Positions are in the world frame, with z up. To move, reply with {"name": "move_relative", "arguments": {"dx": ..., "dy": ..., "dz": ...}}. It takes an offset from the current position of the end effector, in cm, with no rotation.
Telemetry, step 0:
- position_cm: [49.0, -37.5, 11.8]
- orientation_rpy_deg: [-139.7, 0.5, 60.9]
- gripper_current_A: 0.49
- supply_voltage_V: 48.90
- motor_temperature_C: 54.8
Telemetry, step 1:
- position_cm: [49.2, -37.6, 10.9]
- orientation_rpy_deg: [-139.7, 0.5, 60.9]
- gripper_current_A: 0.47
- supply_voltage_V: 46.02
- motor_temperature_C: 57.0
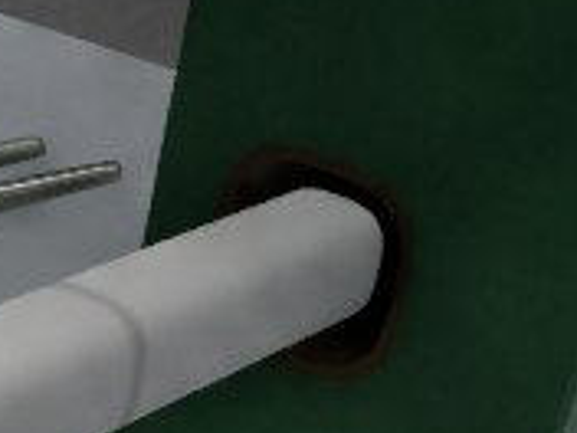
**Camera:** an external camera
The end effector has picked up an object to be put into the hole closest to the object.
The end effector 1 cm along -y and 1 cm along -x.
{"name": "move_relative", "arguments": {"dx": -1.0, "dy": -1.0, "dz": 0.0}}
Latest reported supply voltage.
46.02 V
